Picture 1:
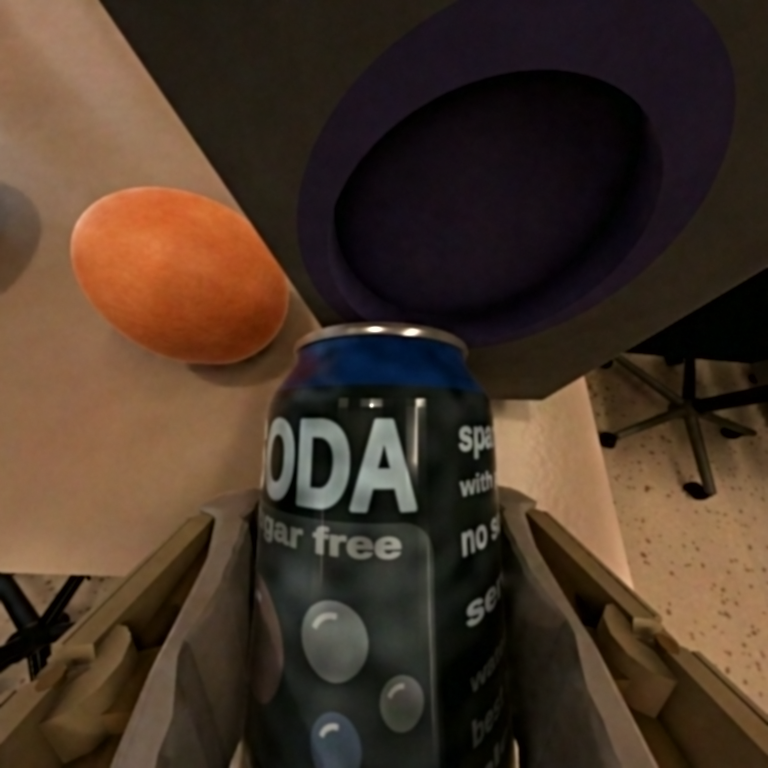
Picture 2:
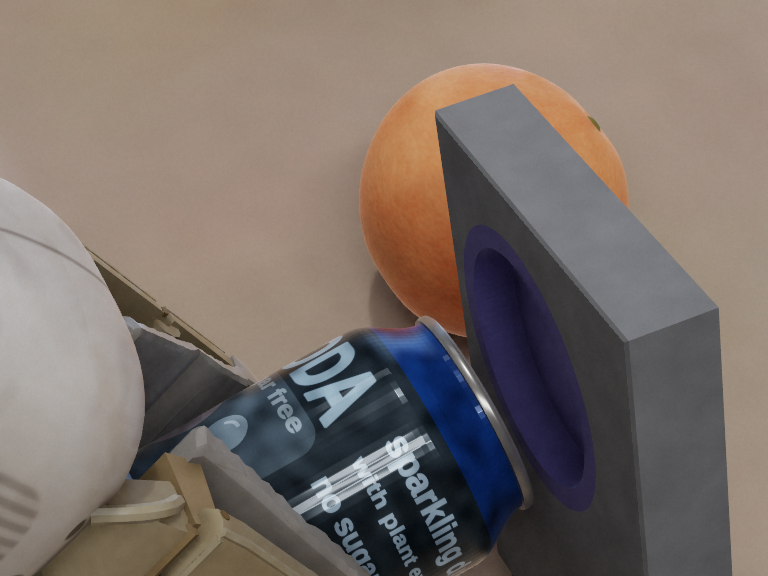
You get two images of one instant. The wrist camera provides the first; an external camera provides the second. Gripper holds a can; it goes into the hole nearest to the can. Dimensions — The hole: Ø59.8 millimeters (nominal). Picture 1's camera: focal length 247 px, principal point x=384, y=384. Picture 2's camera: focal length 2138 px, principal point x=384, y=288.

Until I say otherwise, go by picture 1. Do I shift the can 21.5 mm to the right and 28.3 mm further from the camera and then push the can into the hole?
No. That move goes the wrong way. Tilt the can's tail end 10° nearer to the camera, pivoting on its leading end. Shift the can 21.5 mm to the right and 28.3 mm nearer to the camera. Then slide it straight in.

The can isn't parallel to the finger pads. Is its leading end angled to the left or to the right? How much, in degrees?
0°
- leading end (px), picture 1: x=381, y=354
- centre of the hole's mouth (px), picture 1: x=464, y=276
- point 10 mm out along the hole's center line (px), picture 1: x=466, y=314
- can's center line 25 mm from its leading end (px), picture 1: x=380, y=431
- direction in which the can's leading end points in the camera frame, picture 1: [0.01, -0.99, 0.16]
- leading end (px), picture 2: x=479, y=409
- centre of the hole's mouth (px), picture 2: x=526, y=368
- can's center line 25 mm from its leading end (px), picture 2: x=392, y=458
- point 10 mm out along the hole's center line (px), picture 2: x=488, y=382
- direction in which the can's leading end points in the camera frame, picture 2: [0.87, -0.48, 0.13]
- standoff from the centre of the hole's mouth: 5.5 mm
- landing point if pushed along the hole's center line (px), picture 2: x=499, y=402
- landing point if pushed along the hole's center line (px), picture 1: x=382, y=340

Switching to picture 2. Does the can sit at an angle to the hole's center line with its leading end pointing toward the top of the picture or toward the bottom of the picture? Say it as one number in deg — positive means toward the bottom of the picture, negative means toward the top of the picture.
-9

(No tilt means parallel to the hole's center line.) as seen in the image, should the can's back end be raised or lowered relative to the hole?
it should be raised.
